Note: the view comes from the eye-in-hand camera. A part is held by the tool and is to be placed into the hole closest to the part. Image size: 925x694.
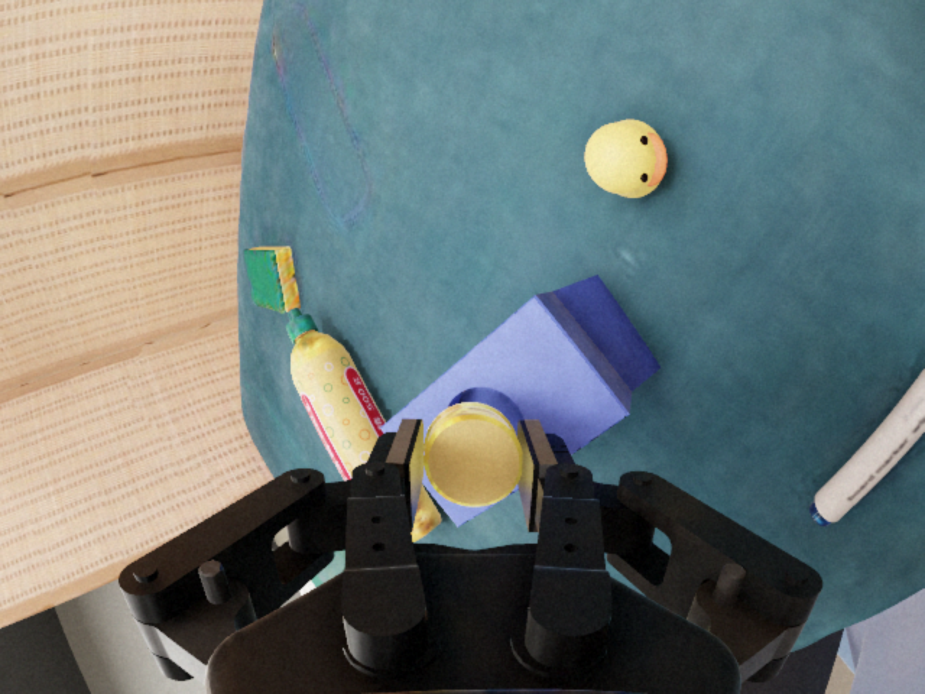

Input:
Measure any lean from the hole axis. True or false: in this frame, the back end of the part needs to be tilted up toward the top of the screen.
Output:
False
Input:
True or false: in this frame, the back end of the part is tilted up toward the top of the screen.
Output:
True
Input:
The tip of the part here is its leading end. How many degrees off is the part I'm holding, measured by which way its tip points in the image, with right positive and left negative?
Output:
-21.2°
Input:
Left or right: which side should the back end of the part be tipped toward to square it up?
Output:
Left
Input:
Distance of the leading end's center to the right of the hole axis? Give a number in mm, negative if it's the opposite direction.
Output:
+2.4
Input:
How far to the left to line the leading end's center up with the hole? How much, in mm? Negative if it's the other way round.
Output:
+2.4
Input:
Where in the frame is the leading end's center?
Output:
[470, 447]
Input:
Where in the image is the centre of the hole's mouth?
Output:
[483, 428]
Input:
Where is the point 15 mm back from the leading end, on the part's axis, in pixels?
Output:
[471, 456]
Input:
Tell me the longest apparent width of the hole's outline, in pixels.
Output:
86
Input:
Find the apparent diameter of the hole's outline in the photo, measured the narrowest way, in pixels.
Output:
77
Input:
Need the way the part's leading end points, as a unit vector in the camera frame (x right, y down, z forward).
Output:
[0.00, -0.01, 1.00]
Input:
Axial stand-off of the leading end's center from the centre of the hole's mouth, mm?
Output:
21.4 mm
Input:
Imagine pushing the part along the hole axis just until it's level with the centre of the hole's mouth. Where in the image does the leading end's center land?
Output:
[489, 428]
